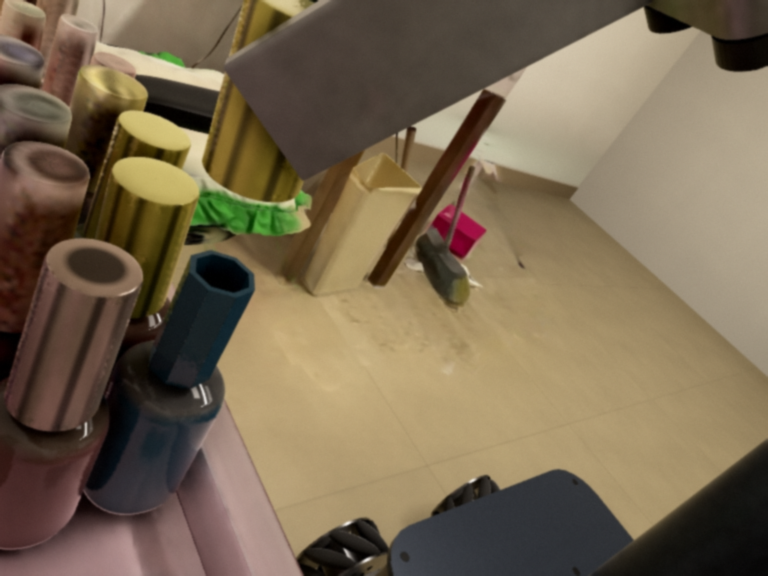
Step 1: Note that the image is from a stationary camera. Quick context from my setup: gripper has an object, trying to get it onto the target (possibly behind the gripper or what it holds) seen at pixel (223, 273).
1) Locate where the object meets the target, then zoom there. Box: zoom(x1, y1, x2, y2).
zoom(40, 0, 440, 400)
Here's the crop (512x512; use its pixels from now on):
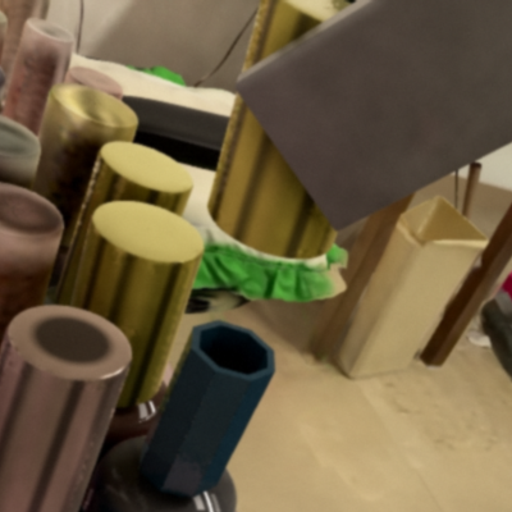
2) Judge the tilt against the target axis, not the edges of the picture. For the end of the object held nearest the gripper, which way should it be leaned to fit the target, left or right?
right
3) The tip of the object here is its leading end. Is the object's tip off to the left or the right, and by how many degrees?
The right, 6°
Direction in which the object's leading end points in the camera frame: [-0.39, 0.77, 0.51]
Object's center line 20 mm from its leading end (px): [307, 111]
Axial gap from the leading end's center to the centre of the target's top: 24.4 mm
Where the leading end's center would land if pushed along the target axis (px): [221, 336]
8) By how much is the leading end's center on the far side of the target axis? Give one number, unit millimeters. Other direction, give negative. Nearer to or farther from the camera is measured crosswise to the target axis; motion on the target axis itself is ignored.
2.1
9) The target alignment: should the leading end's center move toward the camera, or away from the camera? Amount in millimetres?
Toward, 2.1 mm
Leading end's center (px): [271, 225]
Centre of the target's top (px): [234, 349]
